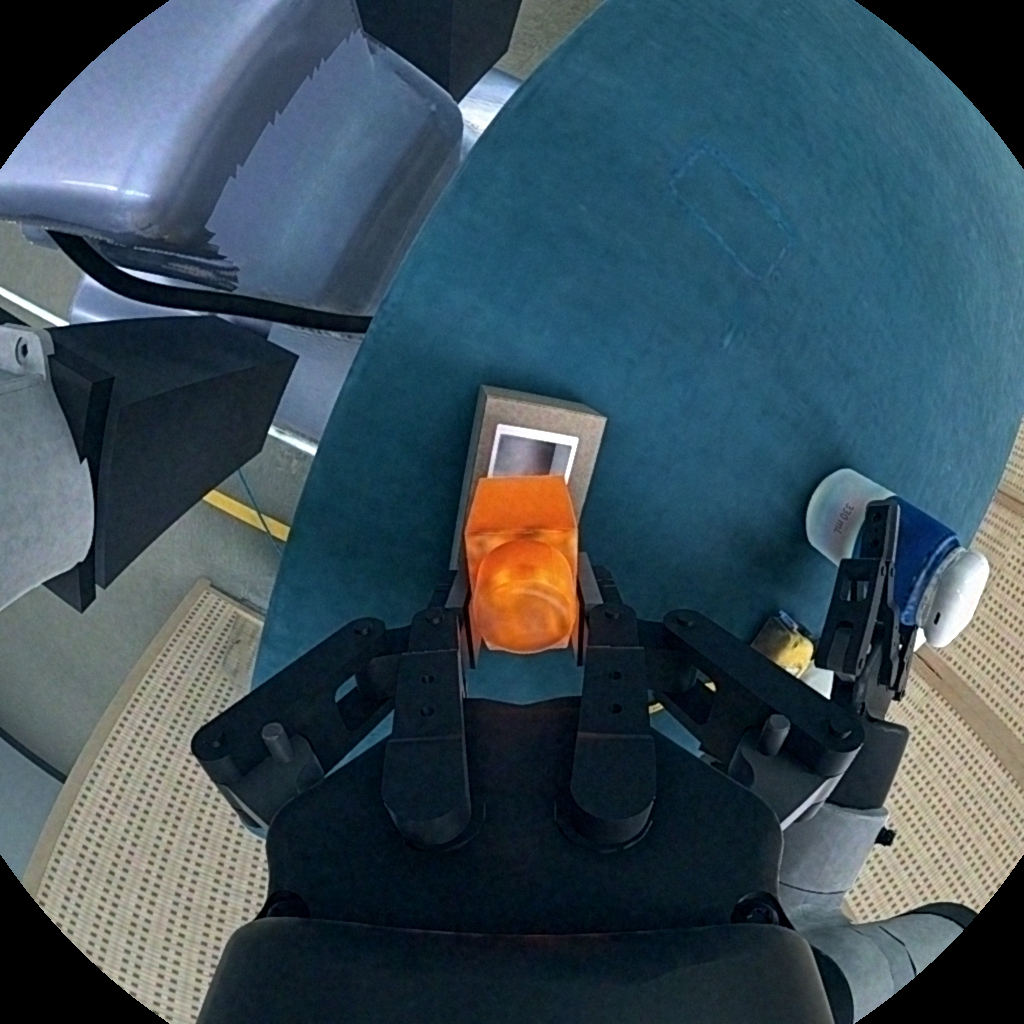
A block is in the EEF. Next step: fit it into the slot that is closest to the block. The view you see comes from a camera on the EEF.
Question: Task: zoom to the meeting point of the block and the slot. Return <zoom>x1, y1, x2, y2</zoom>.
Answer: <zoom>390, 370, 770, 750</zoom>
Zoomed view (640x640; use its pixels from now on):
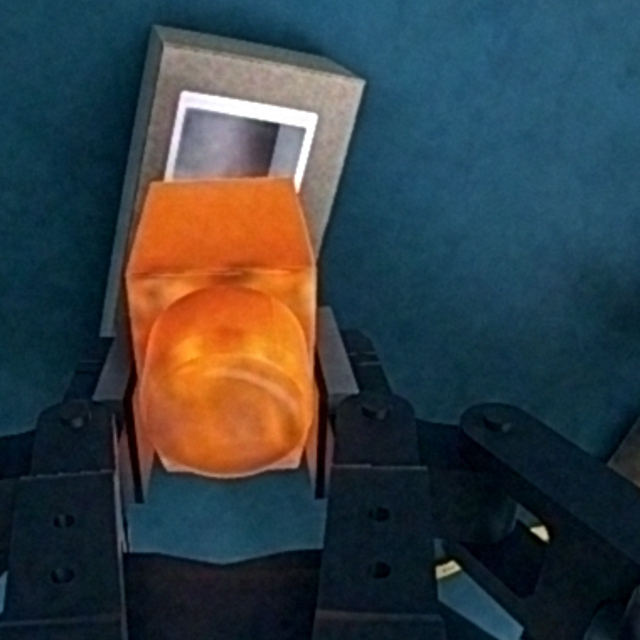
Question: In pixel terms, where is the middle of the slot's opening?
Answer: (221, 235)
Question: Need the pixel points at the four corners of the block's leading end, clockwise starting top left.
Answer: (150, 181), (293, 175), (292, 412), (172, 416)
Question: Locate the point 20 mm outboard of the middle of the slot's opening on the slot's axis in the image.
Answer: (235, 270)
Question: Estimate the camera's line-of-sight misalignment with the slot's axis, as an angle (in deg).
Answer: 26°
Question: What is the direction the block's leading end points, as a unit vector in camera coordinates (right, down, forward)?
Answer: [0.03, -0.42, 0.91]
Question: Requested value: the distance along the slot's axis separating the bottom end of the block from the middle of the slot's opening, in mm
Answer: 26.6 mm
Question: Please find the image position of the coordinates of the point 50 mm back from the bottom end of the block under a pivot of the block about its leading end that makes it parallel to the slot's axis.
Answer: (278, 456)
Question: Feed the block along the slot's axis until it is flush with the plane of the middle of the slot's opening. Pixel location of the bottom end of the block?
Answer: (210, 256)
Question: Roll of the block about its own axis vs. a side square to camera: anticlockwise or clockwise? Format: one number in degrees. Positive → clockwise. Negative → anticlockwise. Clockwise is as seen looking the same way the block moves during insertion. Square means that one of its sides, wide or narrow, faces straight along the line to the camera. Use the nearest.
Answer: -2
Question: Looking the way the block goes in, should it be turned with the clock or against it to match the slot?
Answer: With it
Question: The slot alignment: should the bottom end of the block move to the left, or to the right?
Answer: Right
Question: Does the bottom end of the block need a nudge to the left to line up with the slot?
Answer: No
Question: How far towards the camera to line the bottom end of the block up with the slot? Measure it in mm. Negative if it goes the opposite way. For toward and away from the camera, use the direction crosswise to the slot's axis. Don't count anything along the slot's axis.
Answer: 4.6
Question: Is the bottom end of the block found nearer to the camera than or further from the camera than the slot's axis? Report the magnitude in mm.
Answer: Further, 4.6 mm
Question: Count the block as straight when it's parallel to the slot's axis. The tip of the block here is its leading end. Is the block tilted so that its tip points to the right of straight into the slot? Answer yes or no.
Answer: yes
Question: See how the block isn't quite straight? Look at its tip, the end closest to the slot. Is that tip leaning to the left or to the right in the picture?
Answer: Right
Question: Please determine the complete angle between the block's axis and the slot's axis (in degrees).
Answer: 10°
